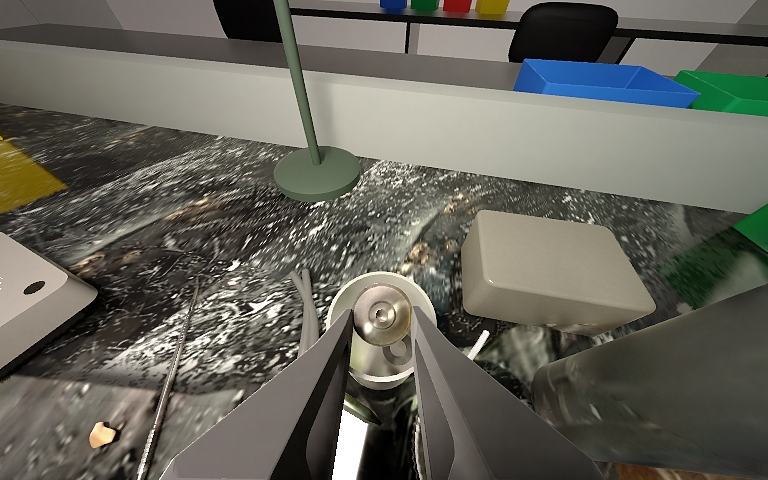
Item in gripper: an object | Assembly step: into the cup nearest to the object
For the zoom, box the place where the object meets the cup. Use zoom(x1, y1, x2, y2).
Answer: zoom(300, 240, 480, 420)
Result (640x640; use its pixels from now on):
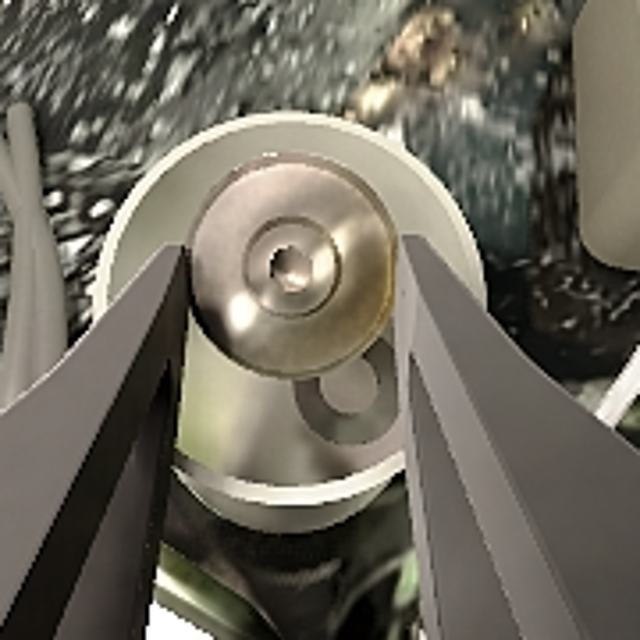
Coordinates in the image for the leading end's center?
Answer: x=291, y=258
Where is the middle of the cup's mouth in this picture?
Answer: x=291, y=278
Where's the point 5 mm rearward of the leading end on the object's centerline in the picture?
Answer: x=291, y=265
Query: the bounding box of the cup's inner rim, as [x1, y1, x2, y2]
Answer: [107, 121, 472, 486]
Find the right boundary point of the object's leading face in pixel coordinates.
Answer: x=398, y=263
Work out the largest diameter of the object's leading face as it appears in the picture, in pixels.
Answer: 219
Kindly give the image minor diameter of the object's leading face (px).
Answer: 211
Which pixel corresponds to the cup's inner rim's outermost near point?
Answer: x=282, y=488
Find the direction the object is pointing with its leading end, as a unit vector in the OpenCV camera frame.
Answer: [0.00, 0.12, 0.99]
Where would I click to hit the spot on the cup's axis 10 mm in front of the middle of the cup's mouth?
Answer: x=292, y=252
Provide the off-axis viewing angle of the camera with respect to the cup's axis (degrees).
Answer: 21
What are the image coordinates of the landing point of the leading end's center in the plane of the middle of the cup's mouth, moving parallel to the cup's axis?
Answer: x=291, y=281
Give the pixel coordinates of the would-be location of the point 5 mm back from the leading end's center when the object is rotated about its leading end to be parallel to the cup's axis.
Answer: x=292, y=244
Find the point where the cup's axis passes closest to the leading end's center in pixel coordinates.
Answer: x=292, y=255
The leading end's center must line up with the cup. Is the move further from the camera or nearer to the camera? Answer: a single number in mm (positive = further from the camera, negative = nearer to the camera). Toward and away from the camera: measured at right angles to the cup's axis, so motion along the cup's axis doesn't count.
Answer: 0.5
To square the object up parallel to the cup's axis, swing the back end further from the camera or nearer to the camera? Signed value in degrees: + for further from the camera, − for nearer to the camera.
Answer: 33
